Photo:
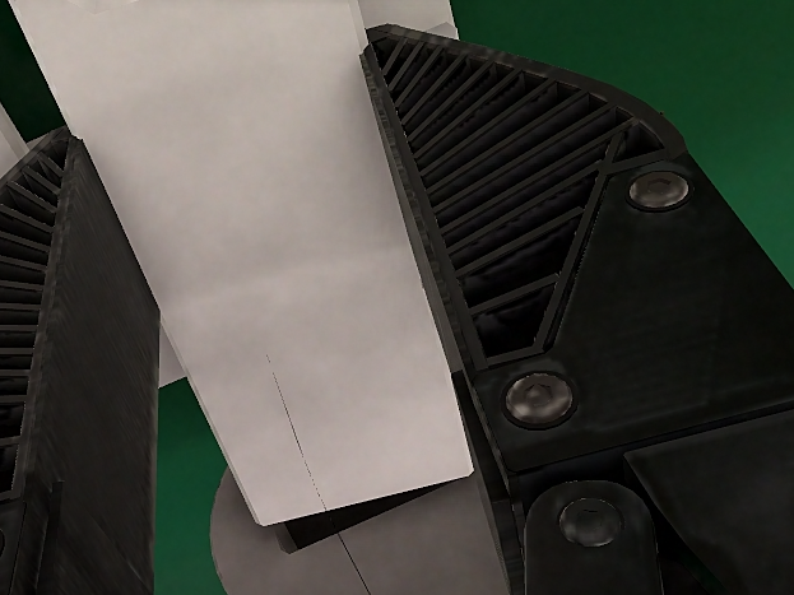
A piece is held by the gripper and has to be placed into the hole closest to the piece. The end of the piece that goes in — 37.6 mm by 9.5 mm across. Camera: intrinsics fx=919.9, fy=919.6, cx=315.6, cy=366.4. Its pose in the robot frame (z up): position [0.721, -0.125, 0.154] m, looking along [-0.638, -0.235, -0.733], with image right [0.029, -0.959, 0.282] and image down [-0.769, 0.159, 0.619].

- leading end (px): (363, 485)
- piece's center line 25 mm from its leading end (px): (323, 373)
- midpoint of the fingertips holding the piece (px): (247, 152)
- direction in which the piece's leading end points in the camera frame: [0.28, 0.76, 0.58]
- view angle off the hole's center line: 39°
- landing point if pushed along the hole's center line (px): (367, 495)
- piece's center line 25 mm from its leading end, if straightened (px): (323, 387)
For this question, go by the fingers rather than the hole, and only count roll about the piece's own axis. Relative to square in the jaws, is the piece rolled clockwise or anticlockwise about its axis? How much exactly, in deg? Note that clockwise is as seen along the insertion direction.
1° clockwise
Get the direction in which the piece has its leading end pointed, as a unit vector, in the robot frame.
[-0.95, -0.28, 0.13]
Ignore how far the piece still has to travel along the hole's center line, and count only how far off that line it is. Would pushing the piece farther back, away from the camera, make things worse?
No
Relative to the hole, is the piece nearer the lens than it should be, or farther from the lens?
Nearer
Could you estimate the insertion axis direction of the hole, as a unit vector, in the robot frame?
[-0.95, -0.32, 0.00]
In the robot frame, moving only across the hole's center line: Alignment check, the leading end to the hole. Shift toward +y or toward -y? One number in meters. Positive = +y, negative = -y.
-0.0021
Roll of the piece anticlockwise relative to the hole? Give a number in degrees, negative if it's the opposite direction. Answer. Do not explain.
-12
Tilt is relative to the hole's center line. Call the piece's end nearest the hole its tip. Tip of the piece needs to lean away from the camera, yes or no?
Yes
